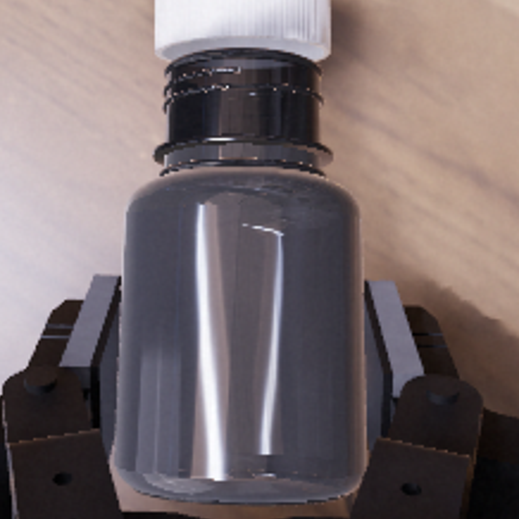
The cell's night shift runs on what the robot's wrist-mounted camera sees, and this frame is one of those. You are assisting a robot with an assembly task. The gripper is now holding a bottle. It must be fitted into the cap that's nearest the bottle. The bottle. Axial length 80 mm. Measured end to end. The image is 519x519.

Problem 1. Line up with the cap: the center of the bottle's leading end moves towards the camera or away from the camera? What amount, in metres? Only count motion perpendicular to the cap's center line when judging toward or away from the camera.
Hard to tell from this view: somewhere between 0.008 m towards and 0.003 m away. A closer look or another angle would help.
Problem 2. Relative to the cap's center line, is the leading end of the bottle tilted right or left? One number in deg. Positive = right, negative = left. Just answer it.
+1
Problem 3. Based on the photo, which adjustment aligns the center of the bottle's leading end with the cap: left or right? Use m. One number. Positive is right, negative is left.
0.000
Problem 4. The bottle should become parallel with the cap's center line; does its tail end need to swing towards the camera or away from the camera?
away
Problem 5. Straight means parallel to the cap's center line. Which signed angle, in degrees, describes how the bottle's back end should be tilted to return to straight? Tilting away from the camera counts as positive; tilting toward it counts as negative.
+6°
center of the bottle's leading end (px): (243, 69)
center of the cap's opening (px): (242, 53)
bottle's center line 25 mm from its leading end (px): (242, 190)
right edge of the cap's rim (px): (324, 53)
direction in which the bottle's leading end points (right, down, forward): [0.02, -0.96, 0.29]
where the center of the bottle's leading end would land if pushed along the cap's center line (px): (243, 52)
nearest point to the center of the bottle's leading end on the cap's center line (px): (242, 71)
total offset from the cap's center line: 0.002 m
